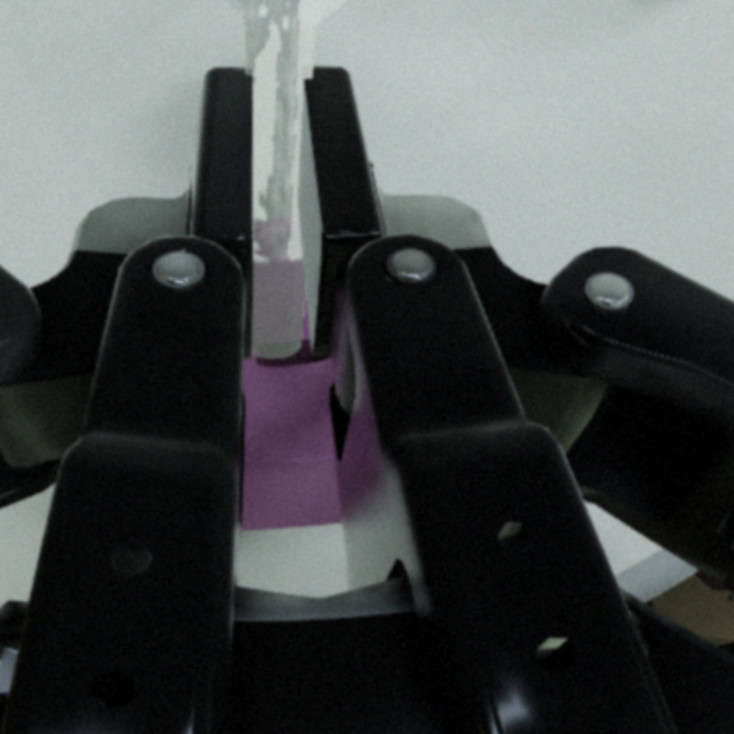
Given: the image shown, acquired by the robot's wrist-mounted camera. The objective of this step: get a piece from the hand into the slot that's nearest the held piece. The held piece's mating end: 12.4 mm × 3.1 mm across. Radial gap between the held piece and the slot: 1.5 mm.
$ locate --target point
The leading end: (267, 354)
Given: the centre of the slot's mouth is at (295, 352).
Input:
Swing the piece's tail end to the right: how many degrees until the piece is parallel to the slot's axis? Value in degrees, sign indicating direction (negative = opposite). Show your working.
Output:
Leading end at (267, 354)
50 mm back along its center line: (276, 171)
If it were straight, that would be at (201, 175)
The difference has a component of 72.3 px to the right
At about 6.49 px/mm, that's 72.3 / 6.49 = 11.1 mm
Its tail end leans asin(11.1 / 50) = 13° that way, so its leading end points to the left
So: -13
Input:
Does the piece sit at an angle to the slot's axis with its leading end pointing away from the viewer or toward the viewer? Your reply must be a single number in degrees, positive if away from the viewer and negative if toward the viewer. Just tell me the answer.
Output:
4
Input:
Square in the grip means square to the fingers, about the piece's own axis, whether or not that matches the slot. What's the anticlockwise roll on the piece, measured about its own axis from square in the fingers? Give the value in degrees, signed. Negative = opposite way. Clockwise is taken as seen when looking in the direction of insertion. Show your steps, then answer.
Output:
Across its leading end, its midline runs from (246, 352) to (289, 357)
Square in the fingers, that would run from (246, 354) to (289, 354)
So it's rolled about 8° clockwise
So: -8
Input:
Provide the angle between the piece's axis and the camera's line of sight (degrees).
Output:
35
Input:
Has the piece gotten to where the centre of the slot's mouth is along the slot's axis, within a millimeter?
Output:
Yes
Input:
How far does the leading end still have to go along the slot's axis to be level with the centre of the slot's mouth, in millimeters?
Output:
0.5 mm
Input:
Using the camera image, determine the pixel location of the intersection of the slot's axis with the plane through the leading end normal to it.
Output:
(294, 351)
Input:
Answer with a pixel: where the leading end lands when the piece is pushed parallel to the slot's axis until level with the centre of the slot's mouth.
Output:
(268, 356)
